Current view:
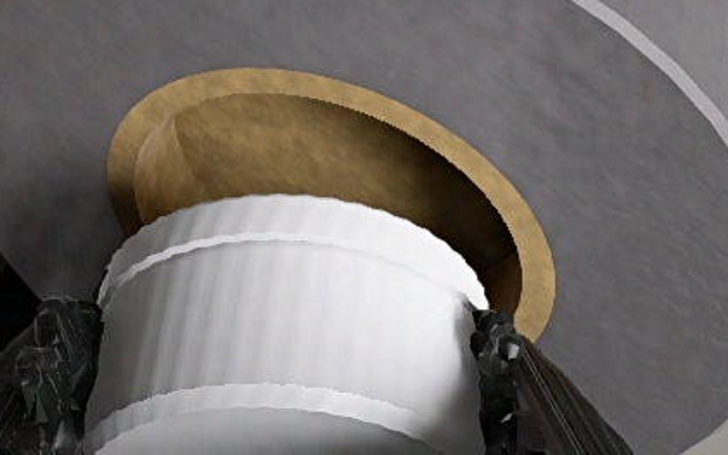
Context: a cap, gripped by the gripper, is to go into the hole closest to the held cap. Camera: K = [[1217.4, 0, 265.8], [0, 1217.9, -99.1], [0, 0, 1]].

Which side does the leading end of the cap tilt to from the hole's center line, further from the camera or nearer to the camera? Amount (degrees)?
1° nearer
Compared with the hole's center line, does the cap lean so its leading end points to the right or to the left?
Left
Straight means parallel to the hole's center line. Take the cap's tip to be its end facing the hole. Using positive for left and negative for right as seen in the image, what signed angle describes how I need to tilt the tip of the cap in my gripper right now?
-15°
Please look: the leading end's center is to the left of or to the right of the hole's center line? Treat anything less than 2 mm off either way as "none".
none
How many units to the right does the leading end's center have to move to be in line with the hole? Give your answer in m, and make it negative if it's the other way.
0.0002
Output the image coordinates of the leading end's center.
x=293, y=305
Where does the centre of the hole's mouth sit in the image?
x=319, y=241
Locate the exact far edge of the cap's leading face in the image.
x=259, y=395
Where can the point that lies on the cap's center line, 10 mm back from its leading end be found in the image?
x=286, y=427
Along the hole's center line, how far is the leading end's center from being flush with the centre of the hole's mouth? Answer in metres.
0.0065 m
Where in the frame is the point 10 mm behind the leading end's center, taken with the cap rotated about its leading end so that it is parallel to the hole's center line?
x=252, y=416
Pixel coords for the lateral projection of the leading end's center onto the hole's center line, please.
x=296, y=305
